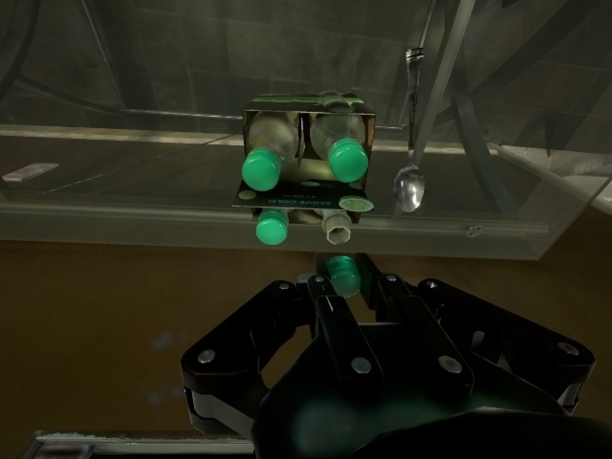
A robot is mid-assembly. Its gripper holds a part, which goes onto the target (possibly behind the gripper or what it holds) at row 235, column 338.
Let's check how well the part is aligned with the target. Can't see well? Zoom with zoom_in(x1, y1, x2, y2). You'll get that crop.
zoom_in(280, 210, 380, 310)
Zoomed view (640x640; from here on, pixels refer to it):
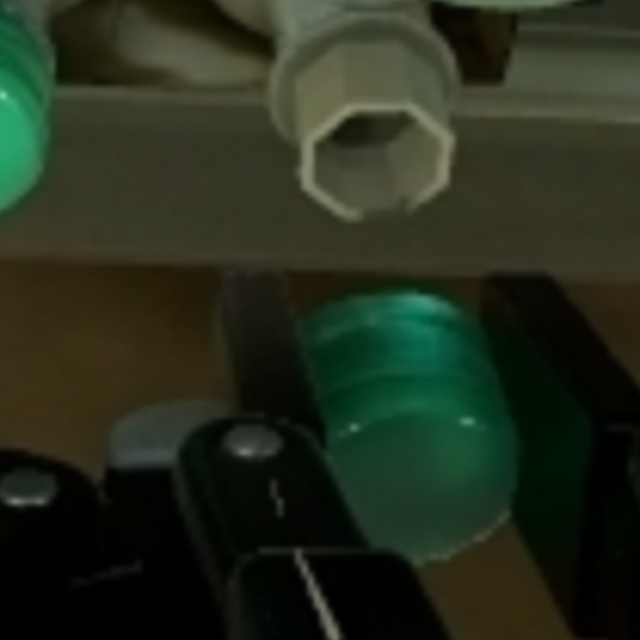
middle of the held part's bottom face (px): [377, 372]
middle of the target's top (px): [375, 162]
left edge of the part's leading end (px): [264, 392]
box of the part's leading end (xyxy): [262, 289, 492, 448]
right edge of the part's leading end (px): [492, 352]
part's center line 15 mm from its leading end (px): [399, 480]
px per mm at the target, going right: 7.9
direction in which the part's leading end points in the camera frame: [-0.04, -0.61, 0.79]
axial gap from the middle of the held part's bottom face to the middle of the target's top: 35.4 mm
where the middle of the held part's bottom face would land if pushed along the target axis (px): [344, 169]
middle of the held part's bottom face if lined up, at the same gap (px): [413, 365]
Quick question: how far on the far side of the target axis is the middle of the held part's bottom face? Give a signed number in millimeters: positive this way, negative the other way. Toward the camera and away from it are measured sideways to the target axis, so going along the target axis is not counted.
0.3
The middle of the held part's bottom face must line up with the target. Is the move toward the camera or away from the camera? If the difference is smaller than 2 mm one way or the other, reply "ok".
ok
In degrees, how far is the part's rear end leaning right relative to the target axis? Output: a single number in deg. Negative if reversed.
2
